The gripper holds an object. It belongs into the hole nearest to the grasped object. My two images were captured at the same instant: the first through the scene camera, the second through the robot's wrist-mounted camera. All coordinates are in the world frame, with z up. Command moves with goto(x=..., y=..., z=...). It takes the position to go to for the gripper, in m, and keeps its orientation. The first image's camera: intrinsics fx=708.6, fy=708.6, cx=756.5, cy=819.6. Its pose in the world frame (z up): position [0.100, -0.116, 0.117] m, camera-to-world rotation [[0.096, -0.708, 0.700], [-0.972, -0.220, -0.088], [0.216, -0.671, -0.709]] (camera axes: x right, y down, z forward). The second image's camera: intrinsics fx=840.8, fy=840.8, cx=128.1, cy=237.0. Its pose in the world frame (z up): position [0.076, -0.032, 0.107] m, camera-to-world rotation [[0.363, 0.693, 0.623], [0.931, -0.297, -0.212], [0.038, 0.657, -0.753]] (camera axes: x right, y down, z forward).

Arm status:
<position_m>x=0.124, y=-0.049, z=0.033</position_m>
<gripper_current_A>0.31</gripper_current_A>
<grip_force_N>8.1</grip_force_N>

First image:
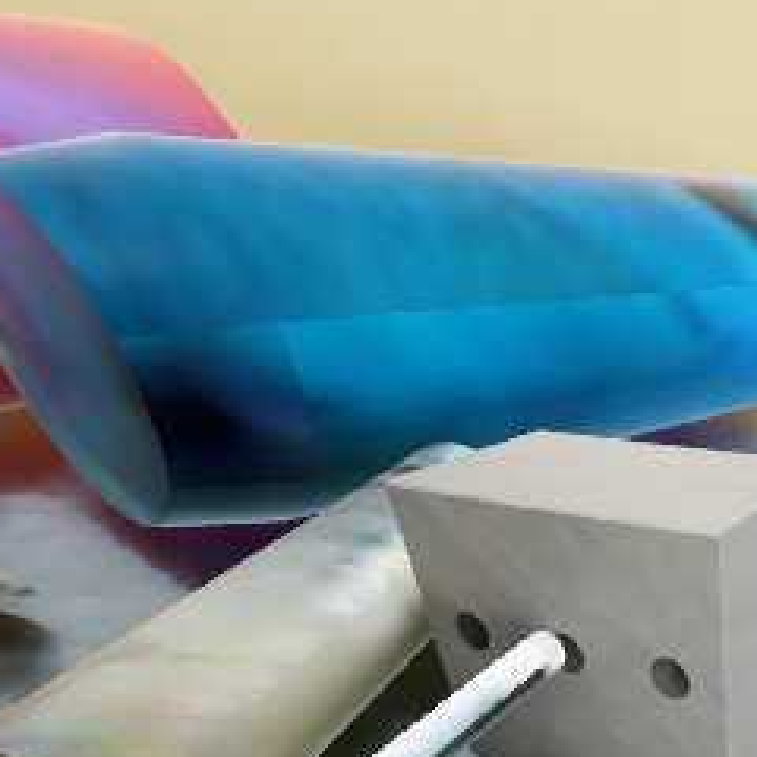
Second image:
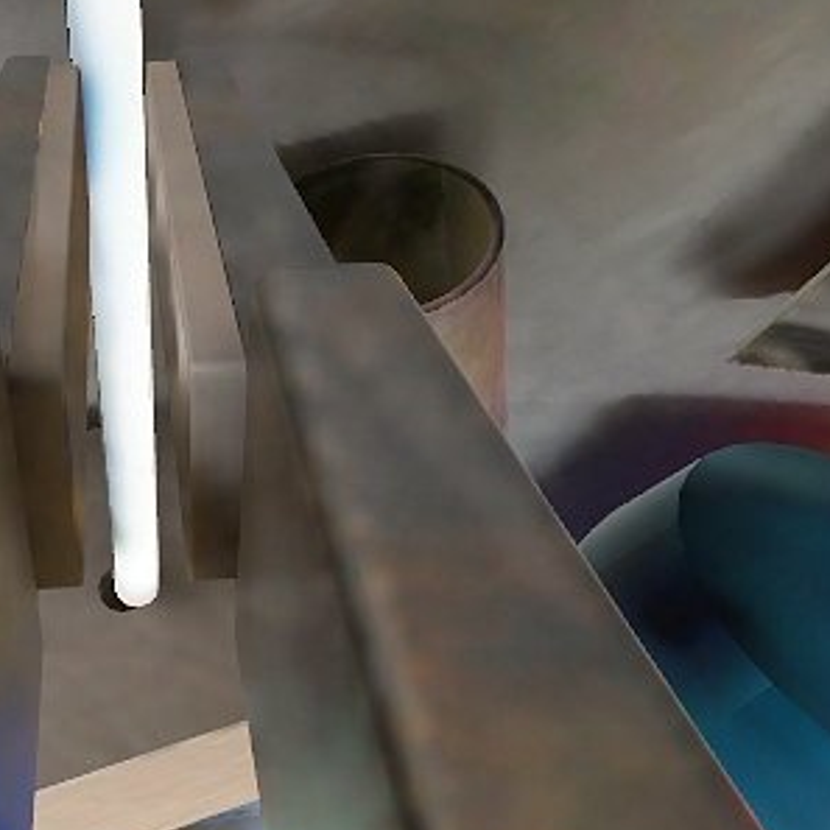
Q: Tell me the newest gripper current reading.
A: 0.31 A

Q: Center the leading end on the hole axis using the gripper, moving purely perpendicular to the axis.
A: goto(x=0.123, y=-0.052, z=0.032)
